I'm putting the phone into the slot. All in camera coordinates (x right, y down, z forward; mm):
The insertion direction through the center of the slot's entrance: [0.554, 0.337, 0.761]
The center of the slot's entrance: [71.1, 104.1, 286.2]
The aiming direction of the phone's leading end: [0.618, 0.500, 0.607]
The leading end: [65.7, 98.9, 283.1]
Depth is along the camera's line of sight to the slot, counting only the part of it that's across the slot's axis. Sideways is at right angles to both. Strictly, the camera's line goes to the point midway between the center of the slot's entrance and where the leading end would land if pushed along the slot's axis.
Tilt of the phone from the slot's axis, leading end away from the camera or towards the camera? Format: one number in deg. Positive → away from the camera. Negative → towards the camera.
-8
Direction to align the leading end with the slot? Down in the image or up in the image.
Down
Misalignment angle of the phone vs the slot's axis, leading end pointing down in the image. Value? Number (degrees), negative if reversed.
11
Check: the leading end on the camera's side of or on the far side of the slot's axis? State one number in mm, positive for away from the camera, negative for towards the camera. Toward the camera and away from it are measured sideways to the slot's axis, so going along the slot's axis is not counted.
2.4
